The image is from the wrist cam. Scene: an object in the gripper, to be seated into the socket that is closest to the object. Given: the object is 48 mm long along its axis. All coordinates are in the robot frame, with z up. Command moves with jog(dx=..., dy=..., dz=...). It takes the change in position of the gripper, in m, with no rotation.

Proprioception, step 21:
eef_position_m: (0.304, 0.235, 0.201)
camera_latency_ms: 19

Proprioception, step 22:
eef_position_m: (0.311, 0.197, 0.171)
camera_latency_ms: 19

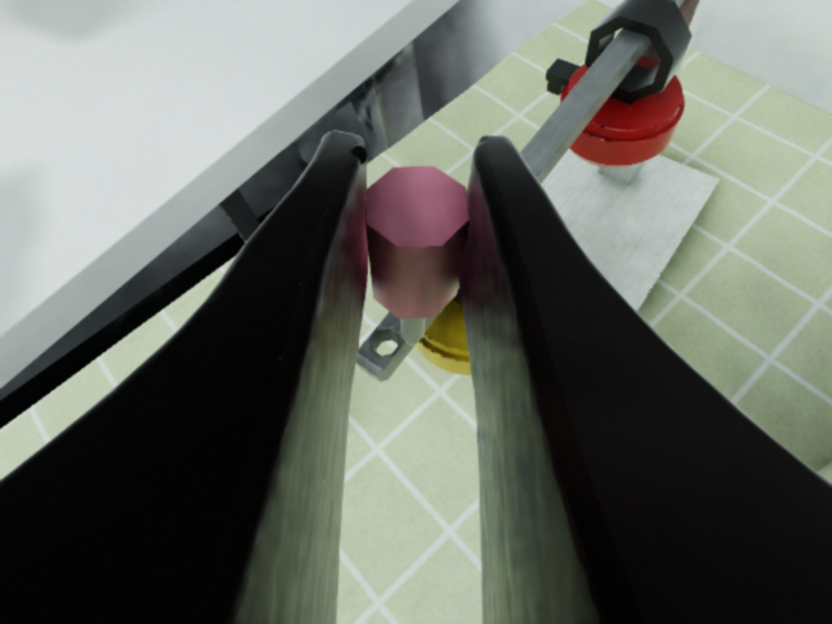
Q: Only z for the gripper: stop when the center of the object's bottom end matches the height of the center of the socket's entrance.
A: jog(dx=0.000, dy=0.000, dz=-0.011)
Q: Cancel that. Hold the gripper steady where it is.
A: jog(dx=0.000, dy=0.000, dz=0.000)
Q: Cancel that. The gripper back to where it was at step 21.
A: jog(dx=-0.007, dy=0.038, dz=0.030)
